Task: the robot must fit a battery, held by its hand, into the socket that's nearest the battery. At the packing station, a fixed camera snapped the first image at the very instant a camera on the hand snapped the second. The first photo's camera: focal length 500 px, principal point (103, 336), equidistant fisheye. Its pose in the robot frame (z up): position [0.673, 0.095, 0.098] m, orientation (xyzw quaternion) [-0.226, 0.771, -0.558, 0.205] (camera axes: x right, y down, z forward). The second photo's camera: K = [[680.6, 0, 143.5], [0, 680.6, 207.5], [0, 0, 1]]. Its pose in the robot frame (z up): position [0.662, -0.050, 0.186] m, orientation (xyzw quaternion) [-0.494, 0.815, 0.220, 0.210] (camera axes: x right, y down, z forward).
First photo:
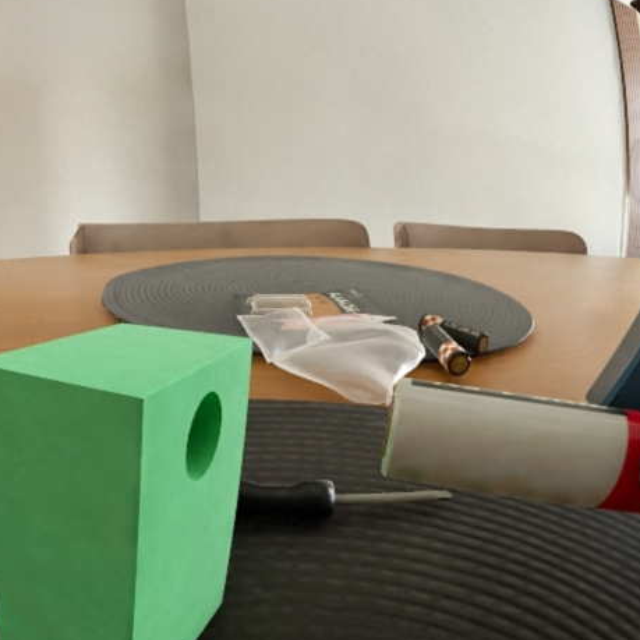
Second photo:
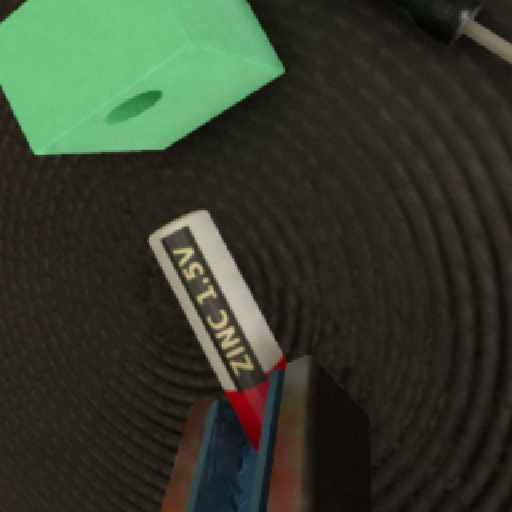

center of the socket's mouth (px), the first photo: (205, 436)
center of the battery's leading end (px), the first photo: (387, 425)
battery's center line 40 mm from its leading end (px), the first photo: (630, 461)
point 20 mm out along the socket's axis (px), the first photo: (326, 460)
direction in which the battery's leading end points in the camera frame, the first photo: [-0.83, -0.12, 0.54]
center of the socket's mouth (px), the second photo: (133, 107)
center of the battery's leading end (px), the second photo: (175, 221)
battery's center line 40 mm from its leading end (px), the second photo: (265, 395)
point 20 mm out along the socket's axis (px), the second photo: (173, 185)
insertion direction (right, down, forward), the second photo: [-0.45, -0.88, 0.14]
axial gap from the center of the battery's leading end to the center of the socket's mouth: 28.1 mm
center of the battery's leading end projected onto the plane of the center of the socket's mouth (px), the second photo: (117, 107)
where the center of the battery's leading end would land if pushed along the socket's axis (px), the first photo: (207, 396)
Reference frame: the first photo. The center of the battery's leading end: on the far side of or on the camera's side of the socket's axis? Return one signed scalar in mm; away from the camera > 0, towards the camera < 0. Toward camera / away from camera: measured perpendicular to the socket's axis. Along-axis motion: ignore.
-2.8
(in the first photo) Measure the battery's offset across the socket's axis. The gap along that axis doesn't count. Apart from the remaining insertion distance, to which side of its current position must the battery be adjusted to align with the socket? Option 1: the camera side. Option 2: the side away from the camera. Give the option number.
2
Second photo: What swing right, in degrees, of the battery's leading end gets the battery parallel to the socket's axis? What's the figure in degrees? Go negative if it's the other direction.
0
